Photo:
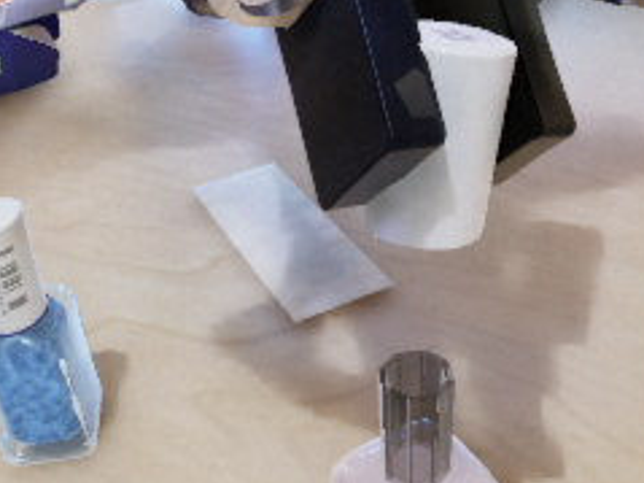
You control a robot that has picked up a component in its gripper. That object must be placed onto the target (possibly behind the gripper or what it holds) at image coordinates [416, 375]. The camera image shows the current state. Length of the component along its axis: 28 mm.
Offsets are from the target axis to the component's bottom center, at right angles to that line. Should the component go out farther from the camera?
Yes
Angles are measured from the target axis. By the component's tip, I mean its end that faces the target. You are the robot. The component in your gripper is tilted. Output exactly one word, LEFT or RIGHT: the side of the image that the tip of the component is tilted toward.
LEFT
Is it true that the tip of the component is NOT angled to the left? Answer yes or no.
no
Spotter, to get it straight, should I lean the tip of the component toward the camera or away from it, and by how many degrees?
Away from the camera, 8°
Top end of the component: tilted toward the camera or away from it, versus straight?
Away
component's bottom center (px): (421, 222)
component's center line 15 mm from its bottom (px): (437, 123)
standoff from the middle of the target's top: 34.1 mm
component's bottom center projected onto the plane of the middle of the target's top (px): (415, 394)
